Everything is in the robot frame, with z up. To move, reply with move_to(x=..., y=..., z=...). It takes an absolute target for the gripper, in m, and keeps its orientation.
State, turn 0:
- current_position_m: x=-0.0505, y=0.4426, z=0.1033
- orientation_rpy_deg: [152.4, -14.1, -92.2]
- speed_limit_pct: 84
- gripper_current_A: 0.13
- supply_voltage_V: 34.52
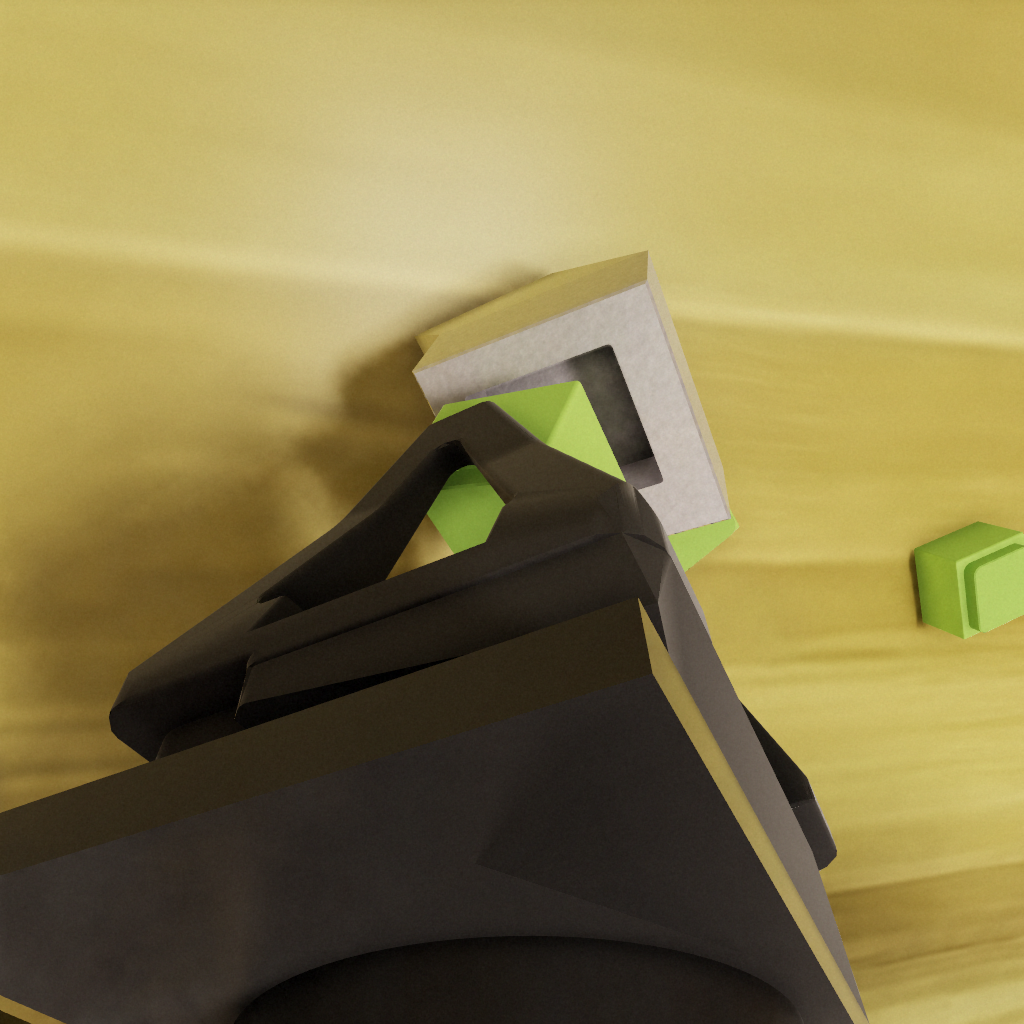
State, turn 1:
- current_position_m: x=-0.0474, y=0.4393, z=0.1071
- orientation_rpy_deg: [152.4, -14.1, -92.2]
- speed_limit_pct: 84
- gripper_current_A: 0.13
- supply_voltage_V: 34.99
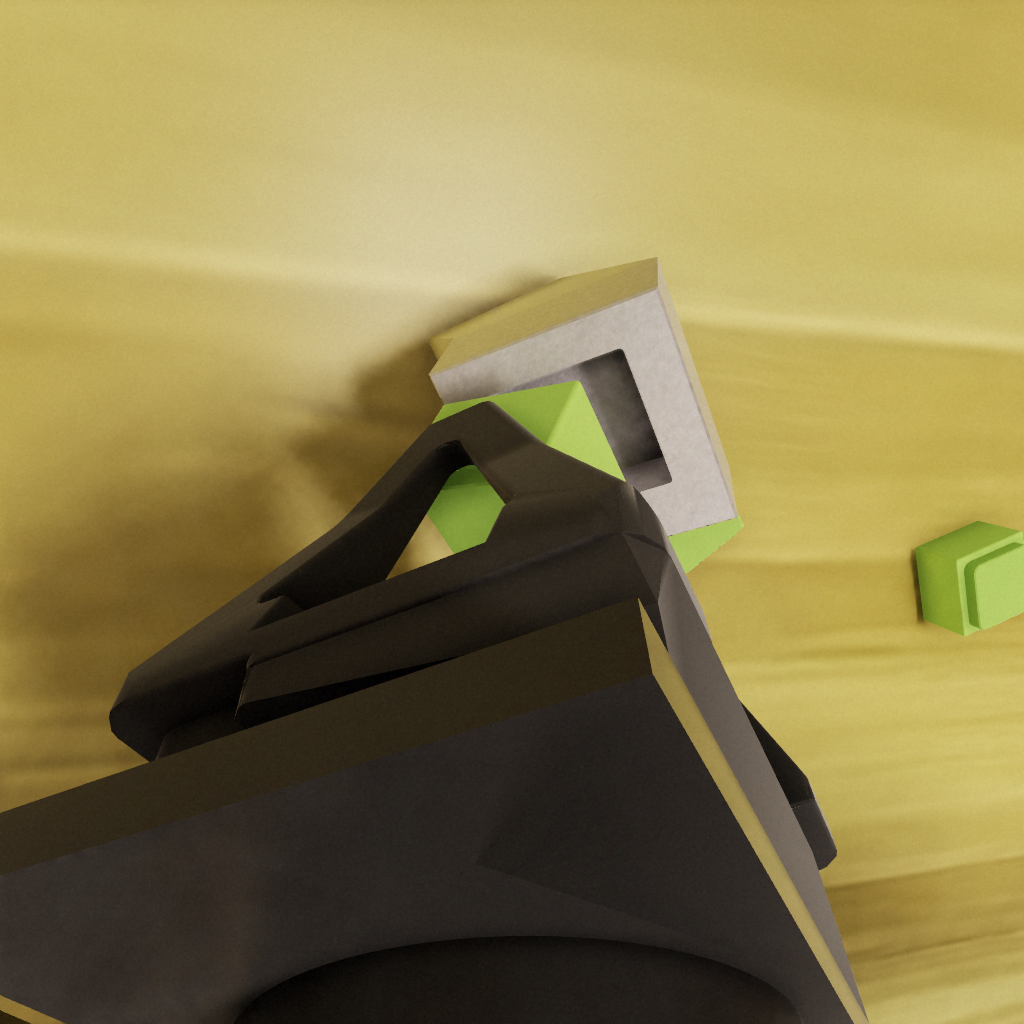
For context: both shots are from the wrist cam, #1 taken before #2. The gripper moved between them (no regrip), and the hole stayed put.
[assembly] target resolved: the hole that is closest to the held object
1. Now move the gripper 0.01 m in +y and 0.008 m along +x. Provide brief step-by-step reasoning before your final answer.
Now at x=-0.0474, y=0.4393, z=0.1071
Move by x=0.0080, y=0.0100, z=0.0000
x: -0.0474 + 0.0080 = -0.0394
y: 0.4393 + 0.0100 = 0.4493
z: 0.1071 + 0.0000 = 0.1071
Final answer: move_to(x=-0.0394, y=0.4493, z=0.1071)

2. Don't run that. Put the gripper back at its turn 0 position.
move_to(x=-0.0505, y=0.4426, z=0.1033)
